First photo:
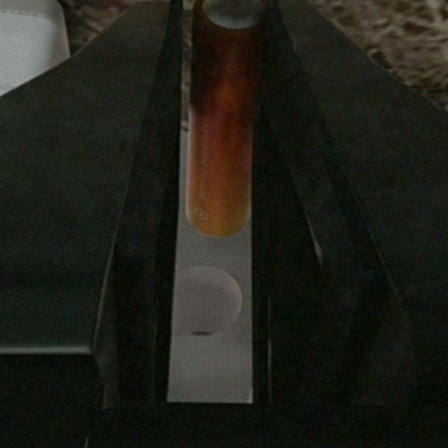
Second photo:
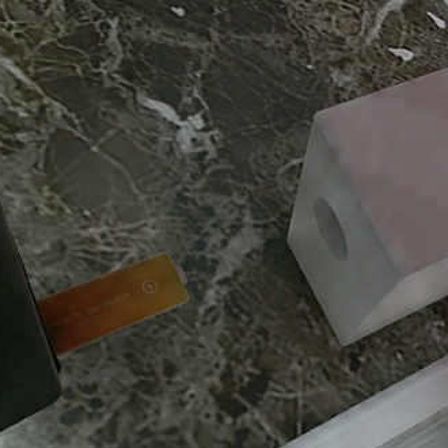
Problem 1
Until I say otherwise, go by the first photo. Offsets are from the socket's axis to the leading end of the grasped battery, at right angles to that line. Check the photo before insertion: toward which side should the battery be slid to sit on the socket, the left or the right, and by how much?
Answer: The left, 2 mm
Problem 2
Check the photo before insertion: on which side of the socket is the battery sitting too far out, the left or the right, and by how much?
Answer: The right, 2 mm
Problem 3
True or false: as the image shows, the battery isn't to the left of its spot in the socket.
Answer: True
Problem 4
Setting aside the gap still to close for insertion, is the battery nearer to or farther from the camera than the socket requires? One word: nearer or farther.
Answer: nearer
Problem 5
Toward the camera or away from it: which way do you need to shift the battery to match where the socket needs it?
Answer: Away
